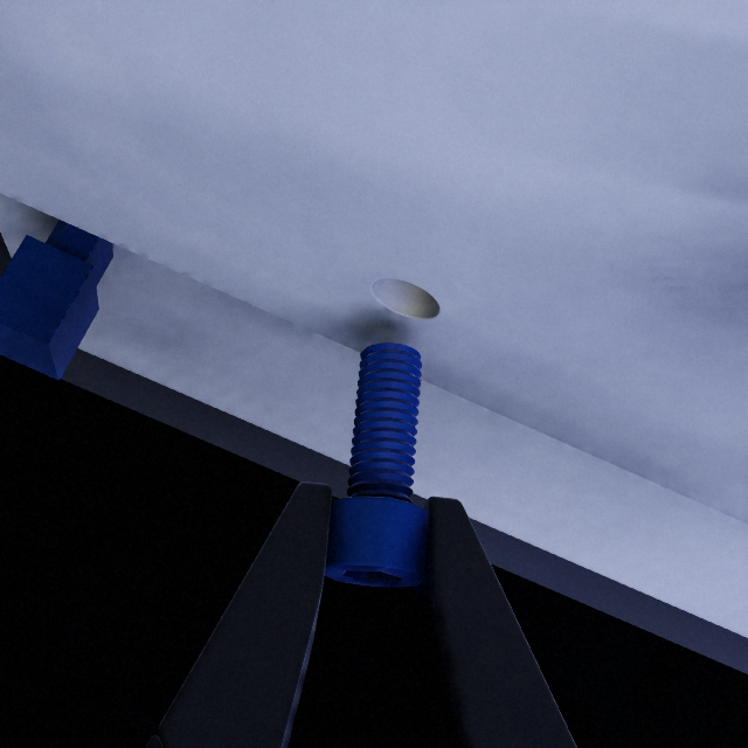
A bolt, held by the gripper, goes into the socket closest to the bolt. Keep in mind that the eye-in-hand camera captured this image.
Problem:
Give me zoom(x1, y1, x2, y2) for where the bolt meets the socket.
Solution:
zoom(130, 220, 550, 640)
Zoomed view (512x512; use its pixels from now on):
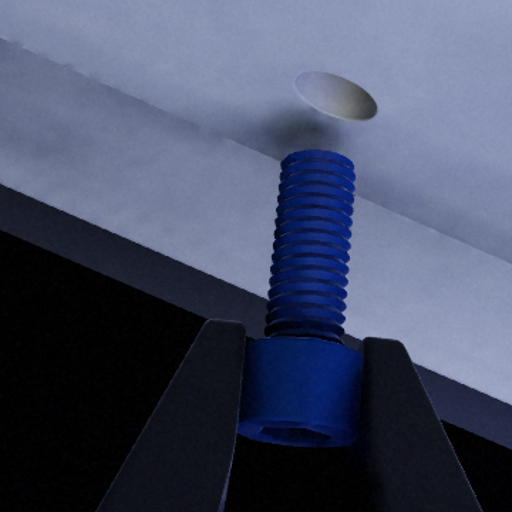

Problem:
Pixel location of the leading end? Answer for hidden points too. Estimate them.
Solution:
(318, 166)

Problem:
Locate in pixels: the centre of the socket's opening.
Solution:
(335, 97)

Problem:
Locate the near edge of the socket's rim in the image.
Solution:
(342, 78)

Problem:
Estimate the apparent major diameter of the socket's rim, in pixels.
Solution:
85 px

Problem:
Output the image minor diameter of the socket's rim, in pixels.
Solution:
39 px

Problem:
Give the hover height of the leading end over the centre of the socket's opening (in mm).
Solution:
6 mm

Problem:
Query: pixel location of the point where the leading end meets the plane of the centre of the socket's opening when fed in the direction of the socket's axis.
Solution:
(337, 118)

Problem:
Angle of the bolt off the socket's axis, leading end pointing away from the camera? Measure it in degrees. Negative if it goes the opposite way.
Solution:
3

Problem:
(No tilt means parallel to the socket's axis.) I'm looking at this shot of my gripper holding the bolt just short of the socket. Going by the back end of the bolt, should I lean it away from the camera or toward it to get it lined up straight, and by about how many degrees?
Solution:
Away from the camera, 3°

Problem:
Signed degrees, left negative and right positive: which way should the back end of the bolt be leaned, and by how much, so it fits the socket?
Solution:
-15°

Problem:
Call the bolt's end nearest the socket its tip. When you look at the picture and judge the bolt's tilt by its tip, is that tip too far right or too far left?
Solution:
The tip is too far left.

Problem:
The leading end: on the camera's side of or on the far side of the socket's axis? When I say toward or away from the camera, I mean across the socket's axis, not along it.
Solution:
Far side
